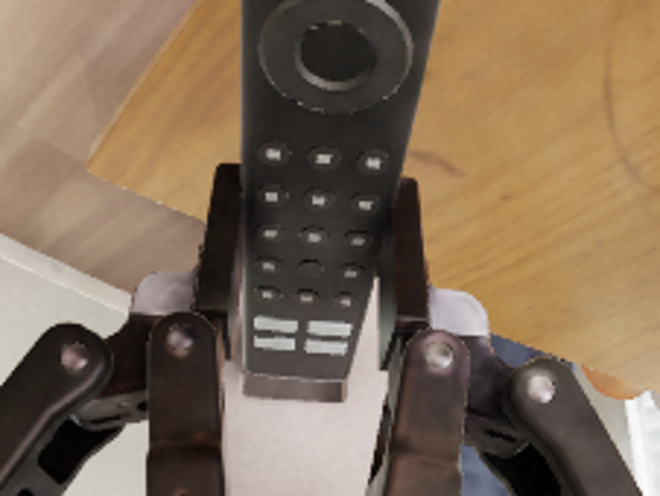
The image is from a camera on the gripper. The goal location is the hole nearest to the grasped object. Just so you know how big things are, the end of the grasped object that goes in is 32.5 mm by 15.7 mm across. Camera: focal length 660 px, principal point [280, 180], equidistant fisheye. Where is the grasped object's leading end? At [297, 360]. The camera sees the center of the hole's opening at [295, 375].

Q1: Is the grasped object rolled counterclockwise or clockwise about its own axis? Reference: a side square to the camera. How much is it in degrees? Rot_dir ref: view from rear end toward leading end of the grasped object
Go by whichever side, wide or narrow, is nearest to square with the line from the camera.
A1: Counterclockwise, 3 deg

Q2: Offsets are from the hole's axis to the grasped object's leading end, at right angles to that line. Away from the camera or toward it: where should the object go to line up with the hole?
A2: Toward it

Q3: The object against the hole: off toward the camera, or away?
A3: away

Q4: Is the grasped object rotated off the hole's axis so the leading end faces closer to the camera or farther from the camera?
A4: Closer

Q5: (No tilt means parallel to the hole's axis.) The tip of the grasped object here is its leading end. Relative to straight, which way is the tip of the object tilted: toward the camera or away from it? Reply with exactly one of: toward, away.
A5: toward

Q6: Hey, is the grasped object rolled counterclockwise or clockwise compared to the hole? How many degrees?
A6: Clockwise, 1 deg

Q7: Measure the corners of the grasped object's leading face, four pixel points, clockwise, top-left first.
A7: [252, 335], [345, 343], [344, 385], [247, 377]

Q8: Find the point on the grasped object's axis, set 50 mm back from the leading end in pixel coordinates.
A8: [310, 264]

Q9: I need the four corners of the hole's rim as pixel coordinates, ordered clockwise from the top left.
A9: [243, 347], [349, 354], [348, 403], [239, 397]
